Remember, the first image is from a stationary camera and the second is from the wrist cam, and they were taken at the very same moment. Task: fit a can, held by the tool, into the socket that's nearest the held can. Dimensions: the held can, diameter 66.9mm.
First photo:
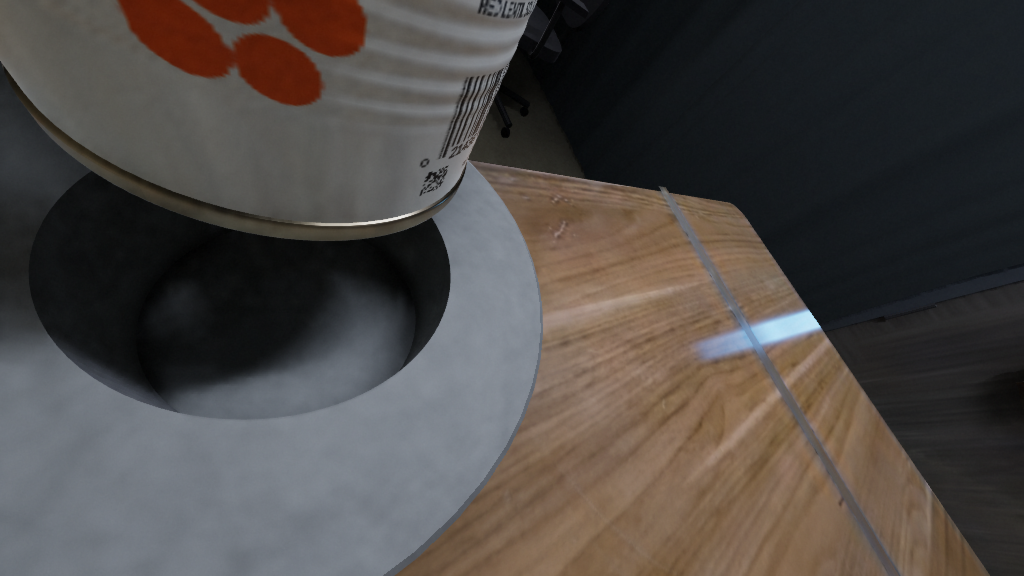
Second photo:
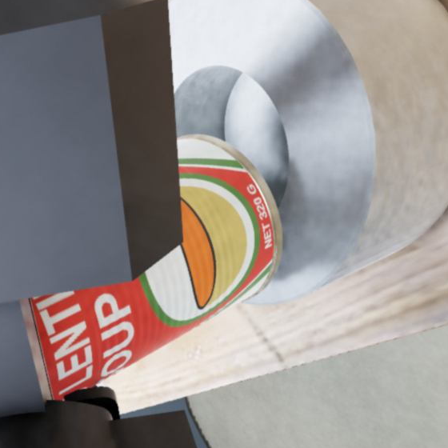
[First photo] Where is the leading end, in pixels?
[306, 110]
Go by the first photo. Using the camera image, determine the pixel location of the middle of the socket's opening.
[300, 250]
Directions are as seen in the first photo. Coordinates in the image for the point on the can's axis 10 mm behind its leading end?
[304, 58]
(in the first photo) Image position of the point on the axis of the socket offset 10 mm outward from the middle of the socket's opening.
[299, 223]
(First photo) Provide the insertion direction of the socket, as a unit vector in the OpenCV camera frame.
[-0.50, 0.44, 0.75]
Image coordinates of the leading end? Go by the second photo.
[207, 220]
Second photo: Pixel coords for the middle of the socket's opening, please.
[217, 155]
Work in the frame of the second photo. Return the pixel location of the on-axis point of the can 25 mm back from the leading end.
[159, 243]
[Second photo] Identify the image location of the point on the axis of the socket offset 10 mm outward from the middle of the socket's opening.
[198, 161]
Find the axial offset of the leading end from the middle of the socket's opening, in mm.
17.0 mm
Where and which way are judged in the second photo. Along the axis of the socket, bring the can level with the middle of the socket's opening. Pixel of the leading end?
[240, 208]
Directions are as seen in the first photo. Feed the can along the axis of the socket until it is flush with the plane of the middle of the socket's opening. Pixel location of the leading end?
[307, 170]
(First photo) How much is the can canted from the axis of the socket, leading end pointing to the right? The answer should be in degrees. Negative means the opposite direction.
1
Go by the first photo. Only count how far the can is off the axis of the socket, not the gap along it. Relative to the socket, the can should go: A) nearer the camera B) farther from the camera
A
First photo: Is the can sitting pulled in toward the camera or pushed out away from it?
Pushed out away from the camera, 23.0 mm.
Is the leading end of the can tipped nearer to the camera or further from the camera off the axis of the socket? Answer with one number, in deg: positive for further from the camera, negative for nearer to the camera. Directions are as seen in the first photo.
-4
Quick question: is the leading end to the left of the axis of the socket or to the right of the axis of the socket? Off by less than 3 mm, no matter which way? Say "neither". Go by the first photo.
neither
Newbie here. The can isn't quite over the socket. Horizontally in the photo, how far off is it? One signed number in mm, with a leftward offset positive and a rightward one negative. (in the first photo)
-1.7 mm
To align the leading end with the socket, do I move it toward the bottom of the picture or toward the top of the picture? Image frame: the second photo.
Up
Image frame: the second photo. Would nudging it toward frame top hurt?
No
